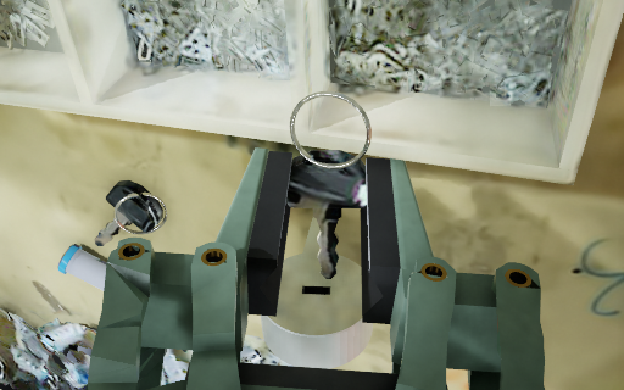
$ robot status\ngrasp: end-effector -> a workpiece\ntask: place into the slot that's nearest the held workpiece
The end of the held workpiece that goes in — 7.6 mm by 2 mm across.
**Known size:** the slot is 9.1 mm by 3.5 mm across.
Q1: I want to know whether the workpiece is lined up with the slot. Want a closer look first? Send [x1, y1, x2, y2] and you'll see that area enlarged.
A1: [260, 190, 390, 320]
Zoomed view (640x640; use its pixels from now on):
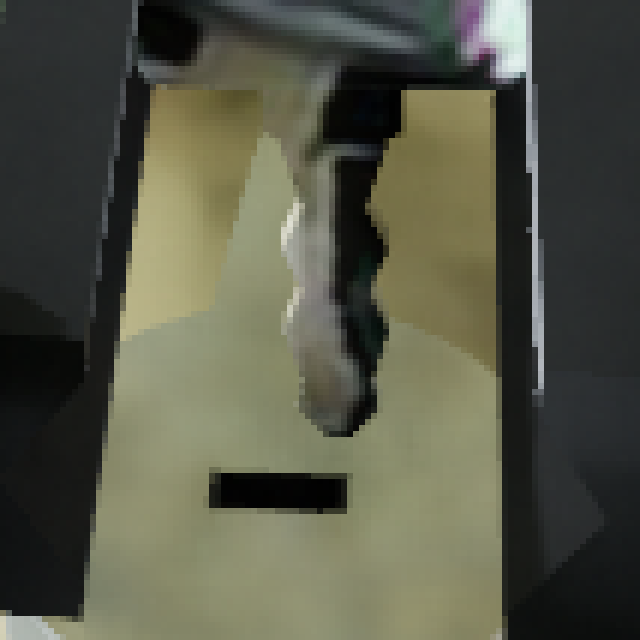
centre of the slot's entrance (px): [278, 491]
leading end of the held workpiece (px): [339, 427]
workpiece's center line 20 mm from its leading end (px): [335, 231]
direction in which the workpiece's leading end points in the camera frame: [0.03, 0.78, 0.62]
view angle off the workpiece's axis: 43°
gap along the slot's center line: 0.0043 m
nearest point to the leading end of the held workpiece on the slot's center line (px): [277, 451]
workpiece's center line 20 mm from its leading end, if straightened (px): [337, 225]
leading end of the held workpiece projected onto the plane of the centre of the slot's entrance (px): [339, 467]
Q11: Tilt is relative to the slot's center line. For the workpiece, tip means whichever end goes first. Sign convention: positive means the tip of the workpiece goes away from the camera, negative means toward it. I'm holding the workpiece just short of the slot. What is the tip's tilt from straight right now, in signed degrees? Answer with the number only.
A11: 2
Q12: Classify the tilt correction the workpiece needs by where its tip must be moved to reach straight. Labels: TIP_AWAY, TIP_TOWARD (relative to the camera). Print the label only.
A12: TIP_TOWARD
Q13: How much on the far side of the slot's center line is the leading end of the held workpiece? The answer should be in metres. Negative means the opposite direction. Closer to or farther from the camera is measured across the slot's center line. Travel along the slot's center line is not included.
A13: +0.0024
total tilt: 2°
